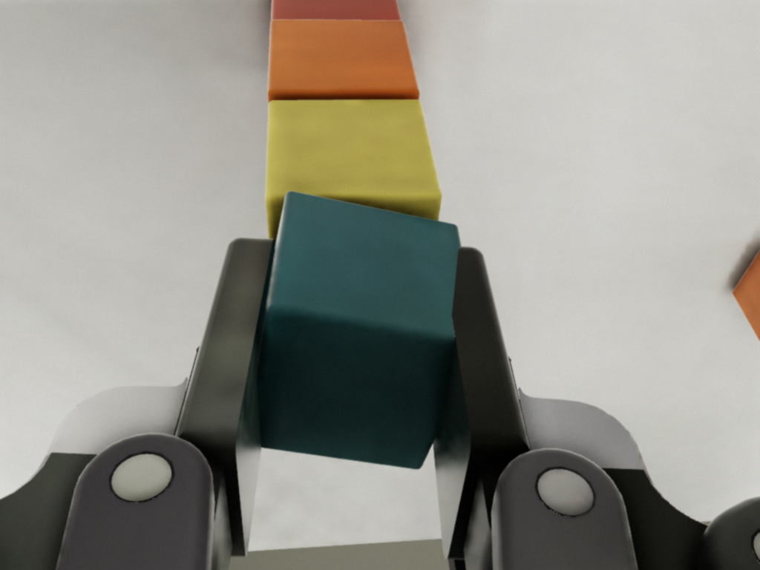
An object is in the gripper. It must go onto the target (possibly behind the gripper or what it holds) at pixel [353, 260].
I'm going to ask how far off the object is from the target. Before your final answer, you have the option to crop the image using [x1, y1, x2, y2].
[100, 80, 520, 500]
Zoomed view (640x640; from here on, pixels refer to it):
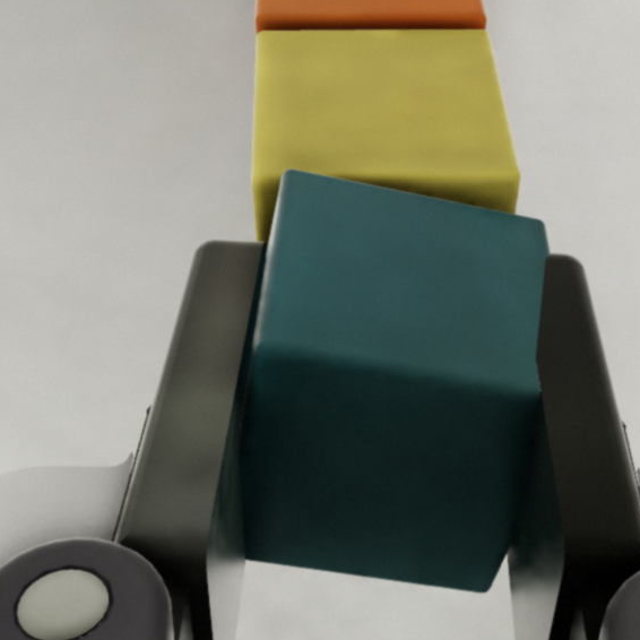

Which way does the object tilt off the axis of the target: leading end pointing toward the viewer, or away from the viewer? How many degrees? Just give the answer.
8° away

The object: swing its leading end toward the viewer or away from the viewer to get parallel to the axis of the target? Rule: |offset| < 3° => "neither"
toward

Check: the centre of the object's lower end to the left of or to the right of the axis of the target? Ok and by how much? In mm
0.0 mm

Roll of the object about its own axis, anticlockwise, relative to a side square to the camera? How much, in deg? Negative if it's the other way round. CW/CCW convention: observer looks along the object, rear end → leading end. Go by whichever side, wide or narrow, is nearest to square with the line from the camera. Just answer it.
-13

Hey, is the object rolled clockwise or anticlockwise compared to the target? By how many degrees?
12° clockwise

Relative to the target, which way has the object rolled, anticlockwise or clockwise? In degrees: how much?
12° clockwise

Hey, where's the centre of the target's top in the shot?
(385, 274)

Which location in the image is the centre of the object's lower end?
(387, 294)

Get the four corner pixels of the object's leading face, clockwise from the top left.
(284, 163), (547, 216), (473, 404), (243, 364)

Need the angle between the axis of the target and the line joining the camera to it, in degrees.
45

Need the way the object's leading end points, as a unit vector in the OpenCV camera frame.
[-0.02, -0.63, 0.77]

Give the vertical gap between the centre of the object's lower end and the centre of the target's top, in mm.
2.7

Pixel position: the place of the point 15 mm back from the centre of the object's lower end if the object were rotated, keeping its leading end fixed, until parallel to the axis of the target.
(397, 412)

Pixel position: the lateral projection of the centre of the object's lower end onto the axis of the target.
(387, 293)

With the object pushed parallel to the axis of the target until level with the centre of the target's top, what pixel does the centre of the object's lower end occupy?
(385, 275)
